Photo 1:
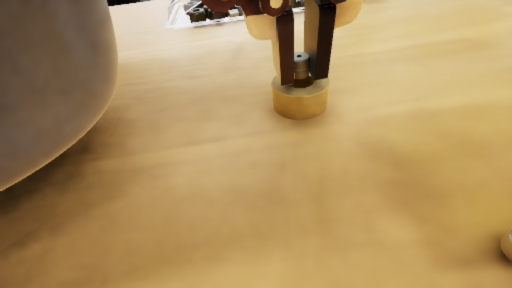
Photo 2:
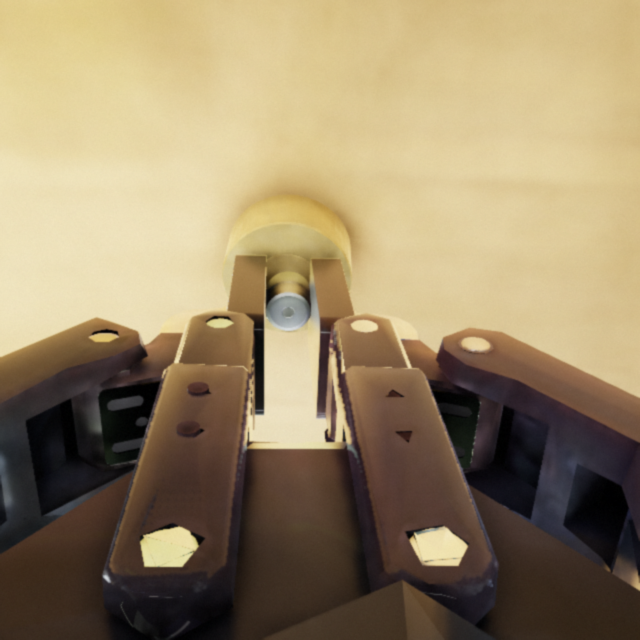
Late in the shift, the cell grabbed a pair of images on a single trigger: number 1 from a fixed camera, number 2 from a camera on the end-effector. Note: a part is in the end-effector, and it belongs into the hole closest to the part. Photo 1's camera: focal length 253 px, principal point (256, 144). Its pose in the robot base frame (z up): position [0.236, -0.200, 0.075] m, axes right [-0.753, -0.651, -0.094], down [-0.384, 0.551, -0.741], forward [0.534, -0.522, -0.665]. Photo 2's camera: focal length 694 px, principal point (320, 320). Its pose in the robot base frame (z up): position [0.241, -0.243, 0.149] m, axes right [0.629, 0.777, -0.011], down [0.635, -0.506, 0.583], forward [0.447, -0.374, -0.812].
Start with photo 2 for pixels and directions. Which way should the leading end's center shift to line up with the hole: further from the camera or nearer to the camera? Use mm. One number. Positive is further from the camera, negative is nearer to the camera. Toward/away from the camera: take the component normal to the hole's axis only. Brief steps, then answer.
Photo 2: leading end at (288, 290), hole at (286, 281)
Photo 1: leading end at (299, 74), hole at (300, 80)
Let g be the gap along the axis, d the offset away from photo 2's camera, and s the offset to the right in photo 2
s ≈ 0.5 mm
In photo 2 it looks 2.2 mm out along the axis: 0.54 g + 0.84 d = 2.2
In photo 1 it looks 3.6 mm out along the axis: 0.88 g + 0.46 d - 0.1 s = 3.6
Solving: g = 4.2 mm, d = -0.1 mm
Answer: 0.1
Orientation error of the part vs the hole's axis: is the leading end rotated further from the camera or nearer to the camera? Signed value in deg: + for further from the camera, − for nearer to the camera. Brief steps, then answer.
If it were straight, the part would be seen about 33° from end-on
It's seen about 28° from end-on
Its back end leans 33 - 28 = 5° nearer to the camera, so its leading end points further from the camera
Answer: 5
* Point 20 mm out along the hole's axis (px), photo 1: (301, 44)
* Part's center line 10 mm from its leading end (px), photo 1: (299, 56)
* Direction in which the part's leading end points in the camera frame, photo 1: [0.13, 0.67, 0.73]
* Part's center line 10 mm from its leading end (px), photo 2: (288, 311)
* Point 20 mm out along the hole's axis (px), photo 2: (282, 330)
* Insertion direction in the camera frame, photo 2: [0.01, -0.58, 0.81]
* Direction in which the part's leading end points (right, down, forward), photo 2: [-0.04, -0.51, 0.86]
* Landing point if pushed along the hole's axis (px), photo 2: (289, 281)
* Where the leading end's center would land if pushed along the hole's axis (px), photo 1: (299, 81)
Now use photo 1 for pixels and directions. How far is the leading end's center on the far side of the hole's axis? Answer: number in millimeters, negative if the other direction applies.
-0.2
